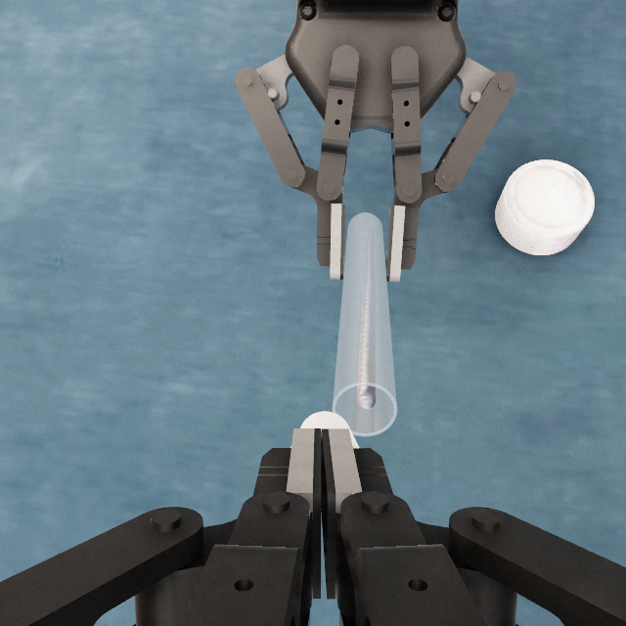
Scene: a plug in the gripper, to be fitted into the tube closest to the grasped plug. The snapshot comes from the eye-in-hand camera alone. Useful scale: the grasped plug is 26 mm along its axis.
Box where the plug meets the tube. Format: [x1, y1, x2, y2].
[240, 300, 460, 520]
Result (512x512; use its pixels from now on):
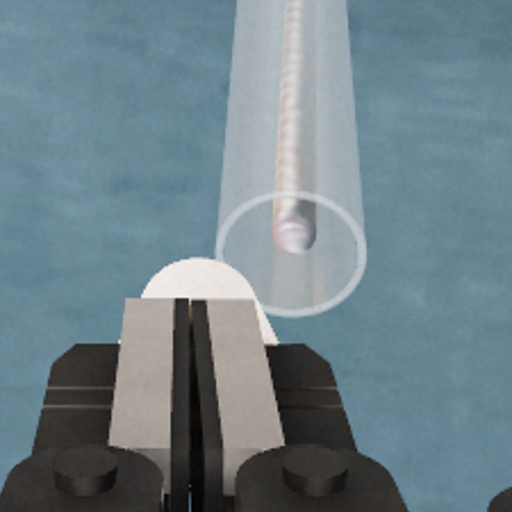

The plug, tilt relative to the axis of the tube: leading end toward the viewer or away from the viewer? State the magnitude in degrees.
Away, 15.6°

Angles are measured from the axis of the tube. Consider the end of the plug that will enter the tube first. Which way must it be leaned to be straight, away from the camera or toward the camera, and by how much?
Toward the camera, 15.6°
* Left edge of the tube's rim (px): [223, 253]
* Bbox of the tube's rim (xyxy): [224, 199, 356, 311]

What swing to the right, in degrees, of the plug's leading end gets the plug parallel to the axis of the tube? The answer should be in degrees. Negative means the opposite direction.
2.7

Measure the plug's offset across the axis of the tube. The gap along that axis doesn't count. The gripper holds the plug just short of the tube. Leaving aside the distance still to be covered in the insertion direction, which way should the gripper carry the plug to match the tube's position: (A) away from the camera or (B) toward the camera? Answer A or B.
A

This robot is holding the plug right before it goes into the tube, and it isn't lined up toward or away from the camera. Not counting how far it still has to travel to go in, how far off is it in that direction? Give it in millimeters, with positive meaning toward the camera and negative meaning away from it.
+4.3 mm
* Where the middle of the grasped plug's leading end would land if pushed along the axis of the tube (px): [206, 226]
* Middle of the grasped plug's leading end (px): [198, 314]
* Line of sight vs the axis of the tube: 33.8°

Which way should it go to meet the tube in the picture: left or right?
Right

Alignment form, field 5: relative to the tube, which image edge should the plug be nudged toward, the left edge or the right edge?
Right edge

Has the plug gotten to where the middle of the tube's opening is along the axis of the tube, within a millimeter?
No
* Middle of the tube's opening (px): [290, 256]
